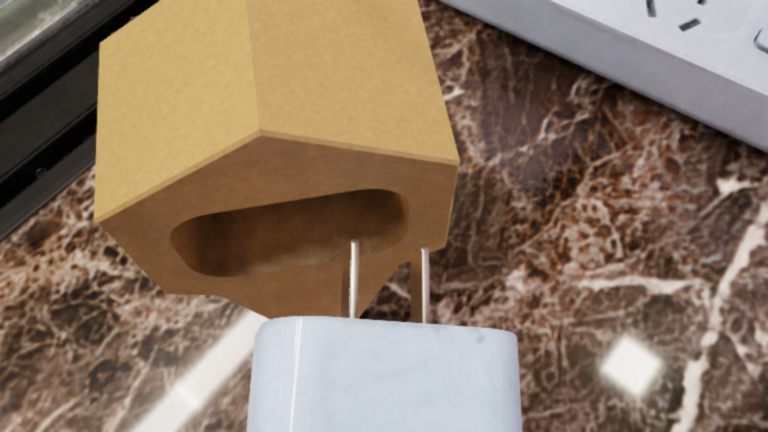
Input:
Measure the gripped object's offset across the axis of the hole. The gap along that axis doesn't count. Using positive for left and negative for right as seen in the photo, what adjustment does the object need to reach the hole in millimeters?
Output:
+16.0 mm
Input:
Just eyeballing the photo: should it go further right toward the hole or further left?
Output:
It should go further left.
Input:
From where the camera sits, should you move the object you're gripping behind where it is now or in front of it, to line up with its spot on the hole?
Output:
Behind
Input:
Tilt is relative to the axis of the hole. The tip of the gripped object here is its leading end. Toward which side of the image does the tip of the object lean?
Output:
Right
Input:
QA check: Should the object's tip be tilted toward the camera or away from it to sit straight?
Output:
The tip should be tilted 7° away from the camera.
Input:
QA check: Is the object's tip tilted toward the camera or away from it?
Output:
The tip is tilted 7° toward the camera.
